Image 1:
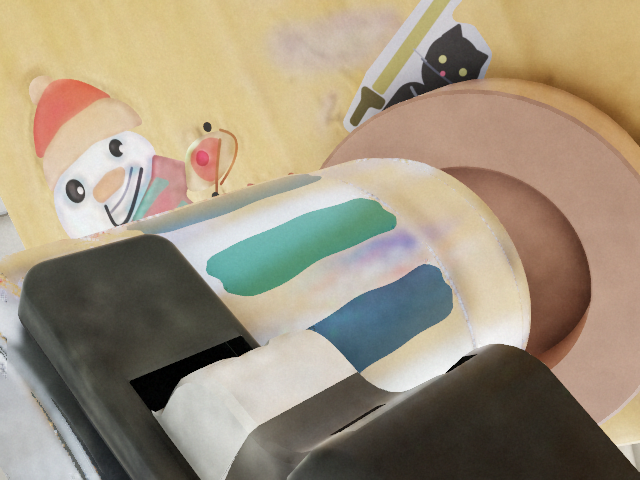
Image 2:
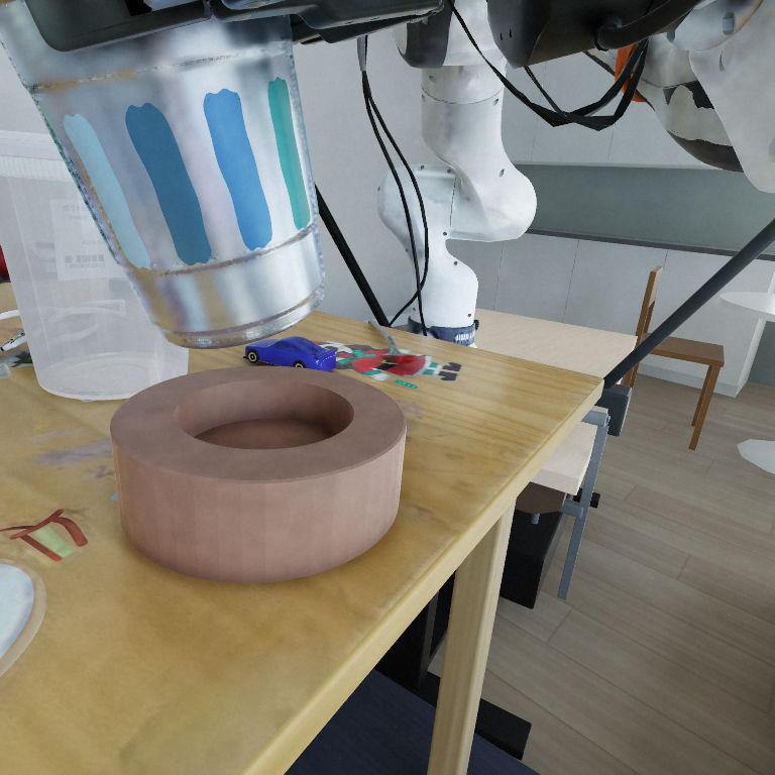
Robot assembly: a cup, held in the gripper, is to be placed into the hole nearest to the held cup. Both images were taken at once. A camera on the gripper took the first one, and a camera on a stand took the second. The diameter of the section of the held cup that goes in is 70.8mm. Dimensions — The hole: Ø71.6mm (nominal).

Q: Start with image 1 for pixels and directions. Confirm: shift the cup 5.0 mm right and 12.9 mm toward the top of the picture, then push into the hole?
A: Not yet. That move goes the wrong way. Swing the cup's tail end 18° right and 6° toward the top of the picture, pivoting on its leading end. Shift the cup 5.0 mm right and 12.9 mm toward the bottom of the picture. Then push it straight in.
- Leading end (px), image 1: (414, 282)
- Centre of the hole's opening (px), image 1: (466, 282)
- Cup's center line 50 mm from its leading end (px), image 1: (277, 367)
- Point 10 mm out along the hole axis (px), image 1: (458, 294)
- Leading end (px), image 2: (244, 309)
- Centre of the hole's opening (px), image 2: (267, 409)
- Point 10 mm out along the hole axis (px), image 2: (267, 386)
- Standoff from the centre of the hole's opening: 39.3 mm
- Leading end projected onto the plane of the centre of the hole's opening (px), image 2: (245, 399)
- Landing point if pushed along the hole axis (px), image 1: (452, 240)
